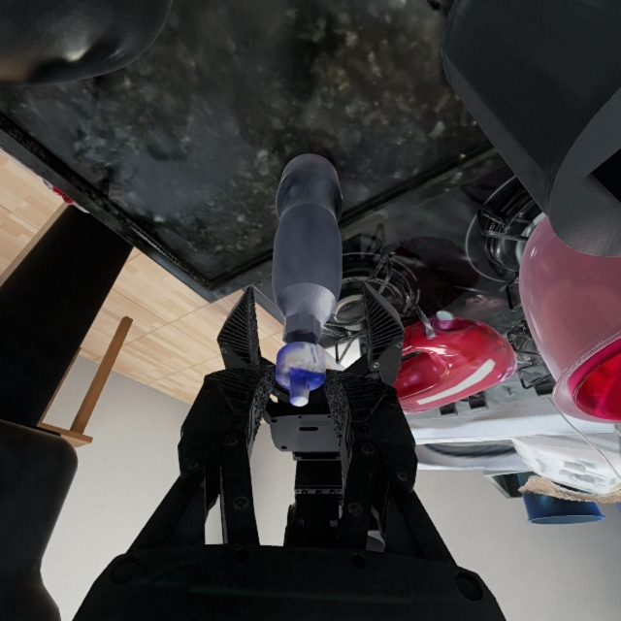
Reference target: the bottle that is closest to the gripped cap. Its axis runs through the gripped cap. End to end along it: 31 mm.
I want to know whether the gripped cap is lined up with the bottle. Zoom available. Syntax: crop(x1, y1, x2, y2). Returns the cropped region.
crop(230, 280, 370, 420)
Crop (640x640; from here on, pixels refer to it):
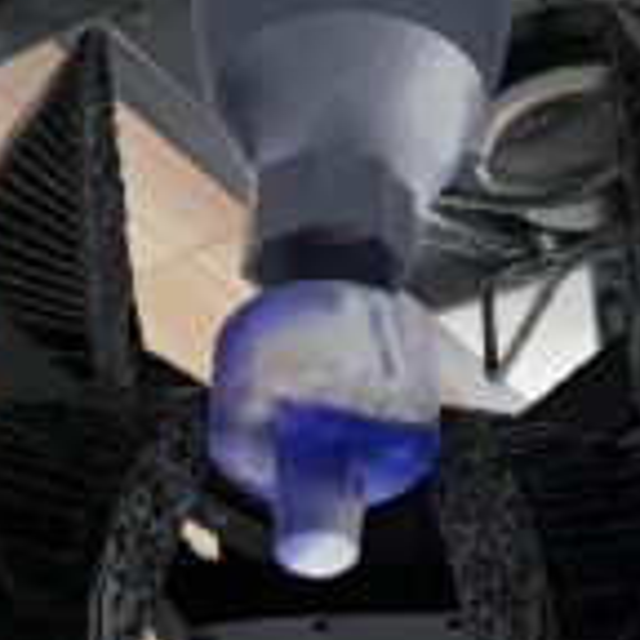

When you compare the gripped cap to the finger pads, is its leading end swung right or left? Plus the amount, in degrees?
0 deg

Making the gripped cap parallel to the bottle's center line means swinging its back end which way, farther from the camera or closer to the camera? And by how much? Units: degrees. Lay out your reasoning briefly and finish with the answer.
If it were straight, the gripped cap would be seen about 59° from end-on
It's seen about 50° from end-on
Its back end leans 59 - 50 = 9° closer to the camera, so its leading end points farther from the camera
Answer: farther, 9 deg

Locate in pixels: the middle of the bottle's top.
[327, 269]

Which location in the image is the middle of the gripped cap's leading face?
[326, 353]

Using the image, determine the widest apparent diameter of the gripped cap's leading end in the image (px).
223 px

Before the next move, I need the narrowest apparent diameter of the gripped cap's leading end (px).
145 px

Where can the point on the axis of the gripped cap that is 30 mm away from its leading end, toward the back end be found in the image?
[316, 547]

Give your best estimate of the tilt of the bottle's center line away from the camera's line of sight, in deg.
56 deg

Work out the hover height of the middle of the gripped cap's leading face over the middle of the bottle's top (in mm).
13.2 mm

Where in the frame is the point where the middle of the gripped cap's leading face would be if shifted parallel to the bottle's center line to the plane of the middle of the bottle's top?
[329, 271]
